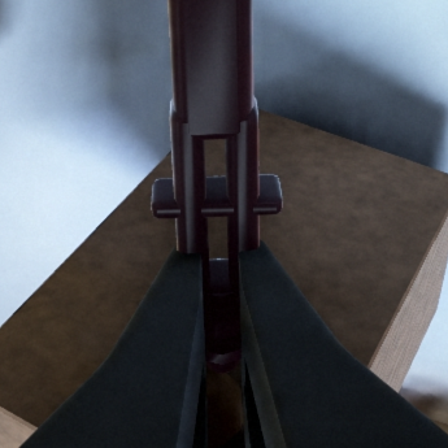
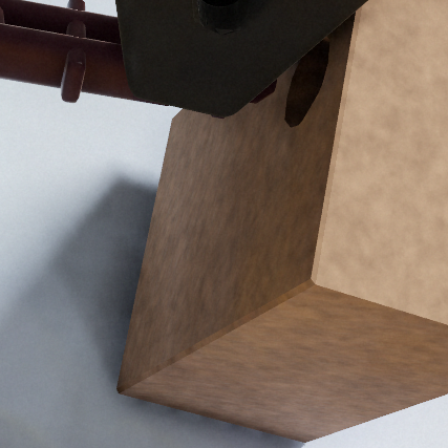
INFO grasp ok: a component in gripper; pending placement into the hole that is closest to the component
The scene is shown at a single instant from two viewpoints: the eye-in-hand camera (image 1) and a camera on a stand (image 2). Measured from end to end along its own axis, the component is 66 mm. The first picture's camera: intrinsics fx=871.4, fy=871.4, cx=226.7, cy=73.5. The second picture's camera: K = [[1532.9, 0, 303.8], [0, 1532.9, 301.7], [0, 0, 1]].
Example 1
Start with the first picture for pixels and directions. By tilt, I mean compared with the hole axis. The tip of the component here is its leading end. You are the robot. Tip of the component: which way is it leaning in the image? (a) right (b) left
a

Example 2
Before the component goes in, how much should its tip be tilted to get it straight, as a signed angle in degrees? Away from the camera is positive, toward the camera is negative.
+10°

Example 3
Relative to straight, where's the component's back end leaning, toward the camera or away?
It's leaning away from the camera.

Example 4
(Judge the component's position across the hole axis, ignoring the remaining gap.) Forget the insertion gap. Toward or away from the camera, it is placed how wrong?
Too far away from the camera

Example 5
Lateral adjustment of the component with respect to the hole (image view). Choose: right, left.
Left

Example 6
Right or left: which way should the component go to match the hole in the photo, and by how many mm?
Left, 3.2 mm
